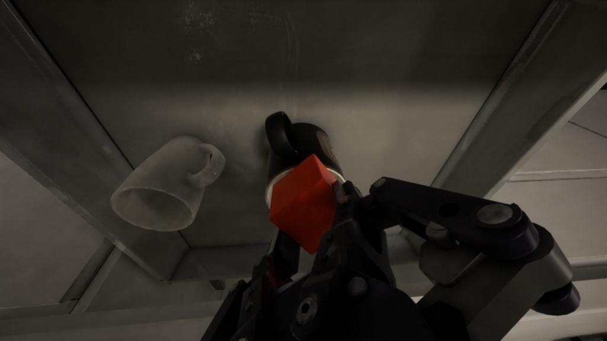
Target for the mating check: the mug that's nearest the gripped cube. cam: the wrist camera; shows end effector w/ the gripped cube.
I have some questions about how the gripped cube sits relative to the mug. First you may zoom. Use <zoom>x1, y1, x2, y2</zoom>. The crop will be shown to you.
<zoom>230, 20, 460, 250</zoom>
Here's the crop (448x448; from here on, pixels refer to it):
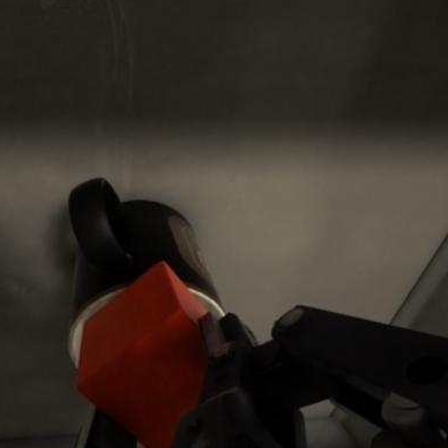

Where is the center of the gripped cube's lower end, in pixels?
(154, 325)

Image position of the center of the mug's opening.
(149, 345)

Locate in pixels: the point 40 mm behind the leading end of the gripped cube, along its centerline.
(166, 376)

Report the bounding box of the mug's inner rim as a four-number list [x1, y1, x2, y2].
[73, 287, 224, 389]

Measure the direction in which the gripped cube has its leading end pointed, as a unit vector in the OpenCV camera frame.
[-0.09, -0.42, 0.90]

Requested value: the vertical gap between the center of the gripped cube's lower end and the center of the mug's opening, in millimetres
13 mm

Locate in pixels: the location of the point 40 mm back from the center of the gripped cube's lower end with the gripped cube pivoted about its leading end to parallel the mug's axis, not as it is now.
(165, 396)

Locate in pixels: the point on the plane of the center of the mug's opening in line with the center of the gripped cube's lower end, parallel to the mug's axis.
(151, 307)

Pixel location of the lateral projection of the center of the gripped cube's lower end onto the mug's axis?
(152, 363)

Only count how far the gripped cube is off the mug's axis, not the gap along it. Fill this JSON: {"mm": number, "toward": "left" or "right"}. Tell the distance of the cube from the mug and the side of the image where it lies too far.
{"mm": 4, "toward": "right"}

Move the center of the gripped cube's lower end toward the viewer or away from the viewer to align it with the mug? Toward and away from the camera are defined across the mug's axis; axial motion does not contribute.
Away

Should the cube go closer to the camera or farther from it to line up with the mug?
Farther

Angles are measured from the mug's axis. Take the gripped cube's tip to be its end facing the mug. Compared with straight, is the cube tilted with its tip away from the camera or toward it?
It's tilted with its tip away from the camera.
